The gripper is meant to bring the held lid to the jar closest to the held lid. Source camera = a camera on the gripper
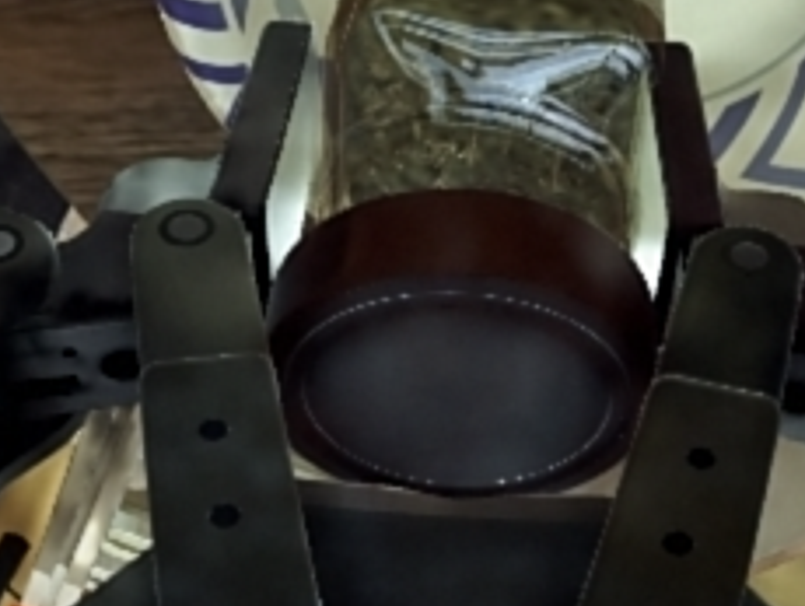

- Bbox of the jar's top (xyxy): [306, 164, 626, 385]
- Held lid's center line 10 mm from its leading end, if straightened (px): (450, 386)
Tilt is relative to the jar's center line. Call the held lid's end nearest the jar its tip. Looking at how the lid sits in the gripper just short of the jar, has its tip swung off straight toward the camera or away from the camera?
Its tip has swung 2° toward the camera.
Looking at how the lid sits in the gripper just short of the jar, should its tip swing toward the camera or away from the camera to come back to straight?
Its tip should swing 2° away from the camera.
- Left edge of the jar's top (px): (306, 257)
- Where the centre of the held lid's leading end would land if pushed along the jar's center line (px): (467, 281)
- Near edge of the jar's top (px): (483, 165)
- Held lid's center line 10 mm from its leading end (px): (456, 389)
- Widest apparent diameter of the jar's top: 321 px
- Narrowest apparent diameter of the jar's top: 218 px
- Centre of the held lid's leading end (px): (461, 319)
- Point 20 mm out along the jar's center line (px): (443, 415)
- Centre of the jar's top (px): (465, 283)
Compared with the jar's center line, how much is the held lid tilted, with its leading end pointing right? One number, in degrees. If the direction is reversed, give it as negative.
-4
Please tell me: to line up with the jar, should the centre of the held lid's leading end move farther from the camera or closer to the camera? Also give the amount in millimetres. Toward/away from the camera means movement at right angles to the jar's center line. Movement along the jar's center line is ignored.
0.5 mm farther
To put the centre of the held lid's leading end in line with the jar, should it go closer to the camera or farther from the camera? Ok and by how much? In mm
0.5 mm farther
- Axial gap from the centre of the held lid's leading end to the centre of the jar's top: 6.2 mm
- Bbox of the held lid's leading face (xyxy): [271, 184, 653, 428]
